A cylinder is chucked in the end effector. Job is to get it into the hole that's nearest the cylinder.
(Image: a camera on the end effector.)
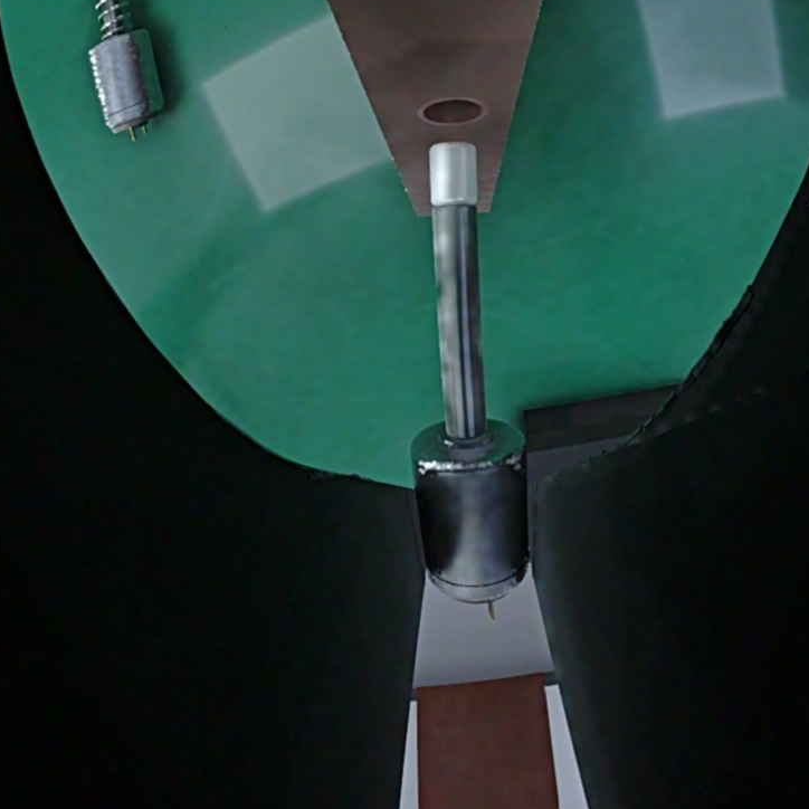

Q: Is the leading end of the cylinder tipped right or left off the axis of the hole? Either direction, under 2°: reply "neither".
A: neither
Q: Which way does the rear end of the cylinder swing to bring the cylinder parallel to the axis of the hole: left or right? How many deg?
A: right, 1°
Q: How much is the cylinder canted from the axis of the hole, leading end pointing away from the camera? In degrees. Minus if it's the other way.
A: -11
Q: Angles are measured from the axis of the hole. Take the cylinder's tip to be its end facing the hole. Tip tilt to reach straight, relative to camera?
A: 11° away from the camera.
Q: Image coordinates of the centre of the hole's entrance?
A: [453, 112]
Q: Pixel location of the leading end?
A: [452, 144]
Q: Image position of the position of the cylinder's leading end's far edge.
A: [452, 148]
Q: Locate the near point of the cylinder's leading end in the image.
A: [452, 141]
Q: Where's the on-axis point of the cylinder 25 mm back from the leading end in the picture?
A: [458, 296]
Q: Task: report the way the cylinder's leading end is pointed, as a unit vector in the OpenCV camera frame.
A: [-0.03, -0.97, -0.25]
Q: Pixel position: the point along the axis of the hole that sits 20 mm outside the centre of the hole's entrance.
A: [459, 229]
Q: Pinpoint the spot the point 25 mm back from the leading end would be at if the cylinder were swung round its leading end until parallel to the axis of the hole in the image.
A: [461, 298]
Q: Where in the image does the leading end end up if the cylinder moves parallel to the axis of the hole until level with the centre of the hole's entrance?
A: [451, 113]
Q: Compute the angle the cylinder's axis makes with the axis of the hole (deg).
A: 11°
